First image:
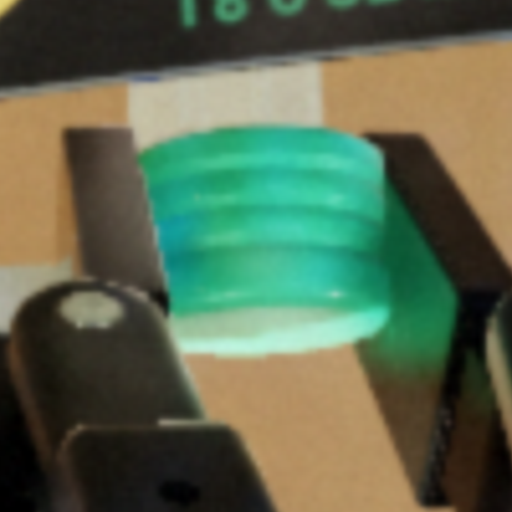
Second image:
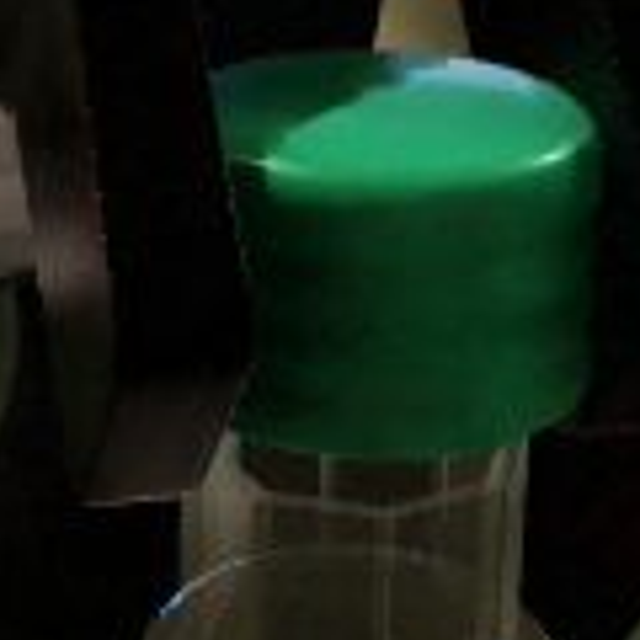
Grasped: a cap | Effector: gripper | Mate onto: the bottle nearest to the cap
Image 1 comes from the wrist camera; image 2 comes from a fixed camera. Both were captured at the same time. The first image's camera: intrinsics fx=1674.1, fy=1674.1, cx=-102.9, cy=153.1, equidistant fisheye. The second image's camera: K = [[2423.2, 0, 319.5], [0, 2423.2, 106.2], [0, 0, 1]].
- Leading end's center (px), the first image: (254, 163)
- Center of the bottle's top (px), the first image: (229, 149)
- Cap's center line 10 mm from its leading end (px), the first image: (258, 261)
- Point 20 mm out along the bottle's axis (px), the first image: (235, 346)
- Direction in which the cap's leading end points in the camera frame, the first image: [0.02, -0.95, 0.31]
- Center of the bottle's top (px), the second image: (357, 436)
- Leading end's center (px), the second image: (371, 372)
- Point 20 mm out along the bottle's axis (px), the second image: (369, 114)
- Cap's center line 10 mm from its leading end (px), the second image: (377, 216)
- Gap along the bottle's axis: 2 mm
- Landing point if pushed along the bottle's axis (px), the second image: (369, 409)
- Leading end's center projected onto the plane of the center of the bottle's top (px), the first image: (253, 139)
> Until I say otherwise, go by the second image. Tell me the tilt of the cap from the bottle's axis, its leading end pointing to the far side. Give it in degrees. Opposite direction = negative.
0
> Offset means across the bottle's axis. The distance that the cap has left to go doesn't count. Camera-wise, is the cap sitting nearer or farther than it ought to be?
farther
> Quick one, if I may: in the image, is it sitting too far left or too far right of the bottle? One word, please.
right
